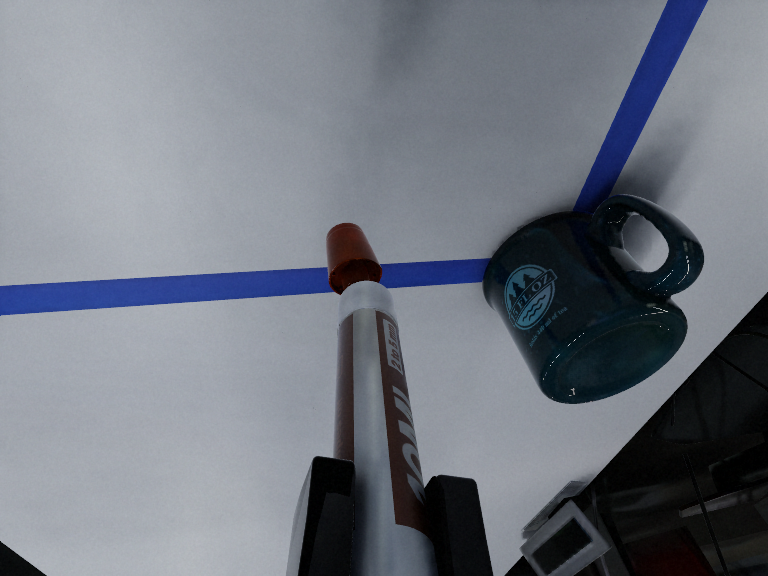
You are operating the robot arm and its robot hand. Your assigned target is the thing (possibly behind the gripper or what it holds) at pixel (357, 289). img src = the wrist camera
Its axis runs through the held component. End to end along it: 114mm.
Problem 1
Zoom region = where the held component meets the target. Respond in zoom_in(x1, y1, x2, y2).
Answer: zoom_in(260, 220, 420, 380)
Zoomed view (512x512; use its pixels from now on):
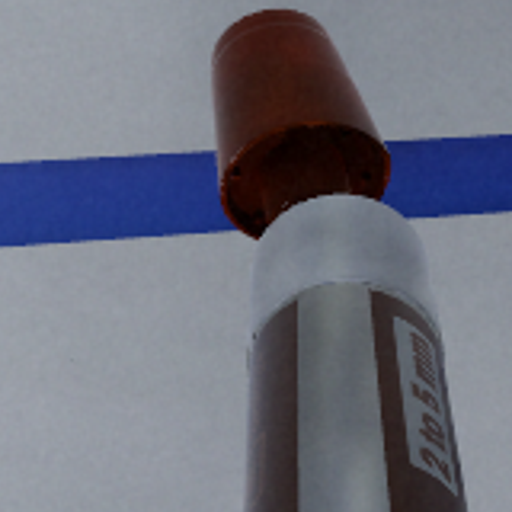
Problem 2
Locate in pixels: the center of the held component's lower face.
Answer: (340, 272)
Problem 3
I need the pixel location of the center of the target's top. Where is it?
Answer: (313, 221)
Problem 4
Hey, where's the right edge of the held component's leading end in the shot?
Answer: (427, 254)
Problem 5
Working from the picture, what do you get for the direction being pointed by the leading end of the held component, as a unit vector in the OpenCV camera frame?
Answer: [-0.07, -0.47, 0.88]
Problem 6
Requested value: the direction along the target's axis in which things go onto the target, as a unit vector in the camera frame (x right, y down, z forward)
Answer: [-0.21, -0.68, 0.70]
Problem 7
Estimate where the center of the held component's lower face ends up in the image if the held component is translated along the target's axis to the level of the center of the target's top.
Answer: (323, 206)
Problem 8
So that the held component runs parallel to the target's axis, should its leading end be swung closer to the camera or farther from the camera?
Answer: Closer
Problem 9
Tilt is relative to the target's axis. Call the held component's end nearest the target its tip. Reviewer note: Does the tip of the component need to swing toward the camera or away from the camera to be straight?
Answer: The tip needs to swing 17° toward the camera.
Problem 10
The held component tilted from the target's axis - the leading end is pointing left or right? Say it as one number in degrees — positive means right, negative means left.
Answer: +6
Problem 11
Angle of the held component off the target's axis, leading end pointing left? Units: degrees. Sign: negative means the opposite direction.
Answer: -6
